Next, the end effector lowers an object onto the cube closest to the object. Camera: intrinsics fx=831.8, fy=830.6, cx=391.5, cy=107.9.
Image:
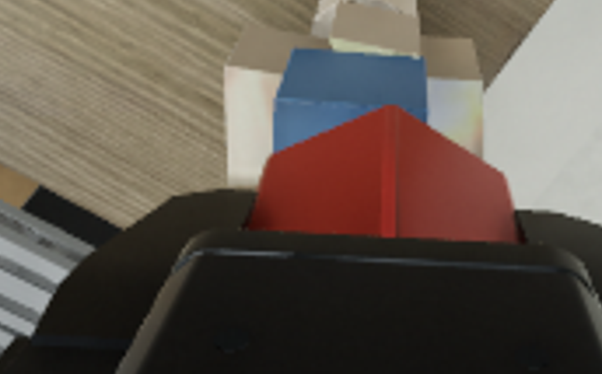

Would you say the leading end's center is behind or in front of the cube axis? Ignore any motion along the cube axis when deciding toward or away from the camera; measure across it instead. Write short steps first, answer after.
Leading end at (381, 224), cube at (346, 174)
Gap along the axis ≈ 24.5 mm
Pushed straight on, it lands at (384, 158)
Its miss has a component of 19.5 px toward the viewer
Scale that way ≈ 4.5 px/mm
Offset = 19.5 / 4.5 = 4.3 mm
=> In front

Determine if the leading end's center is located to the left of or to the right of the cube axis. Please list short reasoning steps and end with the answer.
Leading end at (381, 224), cube at (346, 174)
Gap along the axis ≈ 24.5 mm
Pushed straight on, it lands at (384, 158)
Its miss has a component of 35.8 px to the right
Scale that way ≈ 5.08 px/mm
Offset = 35.8 / 5.08 = 7.0 mm
=> Right

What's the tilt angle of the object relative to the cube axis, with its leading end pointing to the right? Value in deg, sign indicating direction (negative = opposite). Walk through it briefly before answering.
Leading end at (381, 224)
10 mm back along its center line: (380, 257)
If it were straight, that would be at (380, 258)
The difference has a component of 0.2 px to the right
At about 6.33 px/mm, that's 0.2 / 6.33 = 0.0 mm
Its back end leans asin(0.0 / 10) = 0° that way
=> 0

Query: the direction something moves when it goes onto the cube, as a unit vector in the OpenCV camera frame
[0.01, -0.40, 0.92]

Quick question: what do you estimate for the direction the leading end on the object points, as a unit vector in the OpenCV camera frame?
[0.01, -0.39, 0.92]

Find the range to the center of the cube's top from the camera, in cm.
16.5 cm

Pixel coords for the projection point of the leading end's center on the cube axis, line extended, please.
(338, 242)
